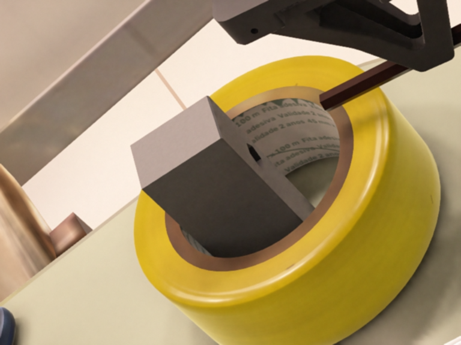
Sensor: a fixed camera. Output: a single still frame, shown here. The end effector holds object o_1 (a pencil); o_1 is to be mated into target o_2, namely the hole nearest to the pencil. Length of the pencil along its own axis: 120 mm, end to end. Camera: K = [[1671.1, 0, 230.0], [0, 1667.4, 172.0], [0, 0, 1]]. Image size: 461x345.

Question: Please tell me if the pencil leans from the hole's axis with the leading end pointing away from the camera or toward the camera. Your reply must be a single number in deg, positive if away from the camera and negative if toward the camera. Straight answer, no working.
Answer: 13
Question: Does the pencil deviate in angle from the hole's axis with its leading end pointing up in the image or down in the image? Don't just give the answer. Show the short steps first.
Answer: Leading end at (324, 103)
50 mm back along its center line: (436, 46)
If it were straight, that would be at (435, 32)
The difference has a component of 12.8 px down in the image
At about 2.69 px/mm, that's 12.8 / 2.69 = 4.8 mm
Its rear end leans asin(4.8 / 50) = 6° that way, so its leading end points up in the image
So: Up
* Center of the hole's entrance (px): (255, 155)
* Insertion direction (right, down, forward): [-0.82, 0.52, 0.24]
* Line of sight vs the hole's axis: 77 degrees
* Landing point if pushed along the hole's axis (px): (251, 149)
